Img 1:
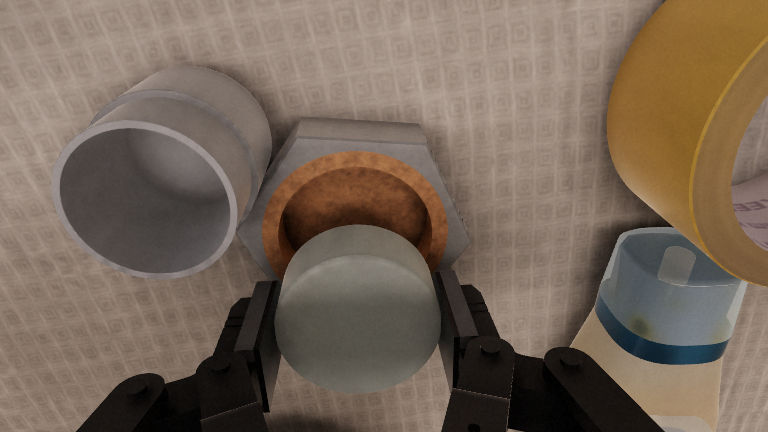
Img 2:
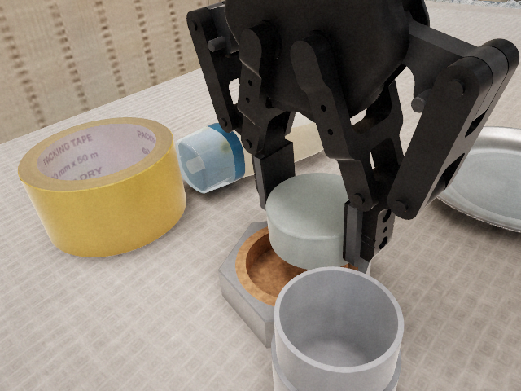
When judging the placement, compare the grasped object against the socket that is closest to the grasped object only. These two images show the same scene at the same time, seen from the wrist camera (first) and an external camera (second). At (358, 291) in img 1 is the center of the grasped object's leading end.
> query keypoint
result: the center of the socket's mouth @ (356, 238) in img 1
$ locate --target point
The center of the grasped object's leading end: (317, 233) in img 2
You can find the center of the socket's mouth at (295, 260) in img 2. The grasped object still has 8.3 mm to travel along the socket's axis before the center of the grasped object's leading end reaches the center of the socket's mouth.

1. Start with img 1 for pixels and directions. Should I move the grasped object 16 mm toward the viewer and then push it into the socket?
No. Tilt the grasped object's back end 4° away from the viewer, pivoting on its leading end. Then make that move, and slide it straight in.
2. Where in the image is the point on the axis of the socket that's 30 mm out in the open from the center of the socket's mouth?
(357, 290)
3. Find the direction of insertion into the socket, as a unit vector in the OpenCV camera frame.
[-0.06, -0.47, 0.88]
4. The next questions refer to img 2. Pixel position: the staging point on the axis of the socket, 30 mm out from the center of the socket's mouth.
(295, 215)
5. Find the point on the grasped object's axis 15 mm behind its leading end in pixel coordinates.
(317, 212)
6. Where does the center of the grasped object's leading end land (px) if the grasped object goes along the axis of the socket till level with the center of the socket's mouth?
(317, 245)
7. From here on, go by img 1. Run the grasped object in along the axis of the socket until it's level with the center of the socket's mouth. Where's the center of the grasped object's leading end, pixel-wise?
(357, 277)
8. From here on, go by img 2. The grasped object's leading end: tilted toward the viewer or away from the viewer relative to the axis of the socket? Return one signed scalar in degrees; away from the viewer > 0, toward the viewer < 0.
3
